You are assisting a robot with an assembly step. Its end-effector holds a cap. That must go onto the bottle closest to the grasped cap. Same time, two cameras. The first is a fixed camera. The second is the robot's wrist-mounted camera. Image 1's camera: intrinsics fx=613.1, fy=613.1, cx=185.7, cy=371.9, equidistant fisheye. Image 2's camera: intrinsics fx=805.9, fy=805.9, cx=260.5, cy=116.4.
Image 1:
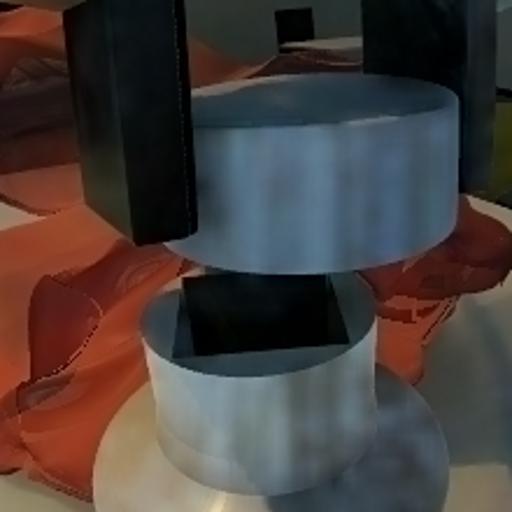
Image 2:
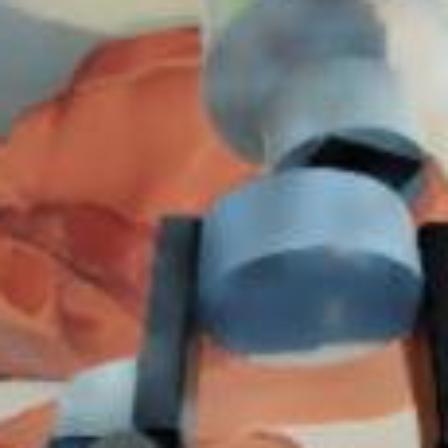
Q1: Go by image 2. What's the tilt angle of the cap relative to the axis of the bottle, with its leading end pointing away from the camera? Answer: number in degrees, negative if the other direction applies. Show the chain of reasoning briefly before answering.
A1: If it were straight, the cap would be seen about 54° from end-on
It's seen about 55° from end-on
Its back end leans 55 - 54 = 1° away from the camera, so its leading end points towards the camera
=> -1
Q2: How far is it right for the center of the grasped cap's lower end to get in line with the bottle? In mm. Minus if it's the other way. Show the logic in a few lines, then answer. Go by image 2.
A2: Leading end at x=303, y=237, bottle at x=350, y=183
Gap along the axis ≈ 10.3 mm
Pushed straight on, it lands at x=298, y=194
Its miss has a component of 52.8 px left
Scale that way ≈ 5.23 px/mm
Offset = 52.8 / 5.23 = 10.1 mm
=> 10.1
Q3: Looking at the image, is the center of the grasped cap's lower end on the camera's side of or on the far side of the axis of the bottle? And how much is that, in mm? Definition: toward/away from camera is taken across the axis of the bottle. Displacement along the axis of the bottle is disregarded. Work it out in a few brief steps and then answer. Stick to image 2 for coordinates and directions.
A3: Image 2: leading end at x=303, y=237, bottle at x=350, y=183
Image 1: leading end at x=306, y=209, bottle at x=257, y=306
Let g be the gap along the axis, d the offset away from image 2's camera, and s the offset to the right in image 2
s ≈ -10.1 mm
In image 2 it looks 8.3 mm out along the axis: 0.77 g + 0.63 d + 0.03 s = 8.3
In image 1 it looks 7.7 mm across the axis (right is positive): -0.57 d - 0.82 s = 7.7
Solving: g = 10.3 mm, d = 1.0 mm
=> far side, 1.0 mm
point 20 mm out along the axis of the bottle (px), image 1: x=242, y=157
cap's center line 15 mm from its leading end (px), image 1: x=297, y=97
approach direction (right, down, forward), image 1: [0.14, 0.81, 0.58]
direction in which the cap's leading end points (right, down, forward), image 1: [0.14, 0.82, 0.56]
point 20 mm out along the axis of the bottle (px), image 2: x=366, y=271
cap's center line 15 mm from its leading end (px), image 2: x=312, y=310
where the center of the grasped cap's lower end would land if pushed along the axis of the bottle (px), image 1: x=310, y=278
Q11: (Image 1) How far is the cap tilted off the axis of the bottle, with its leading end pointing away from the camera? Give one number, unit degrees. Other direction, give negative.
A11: -1
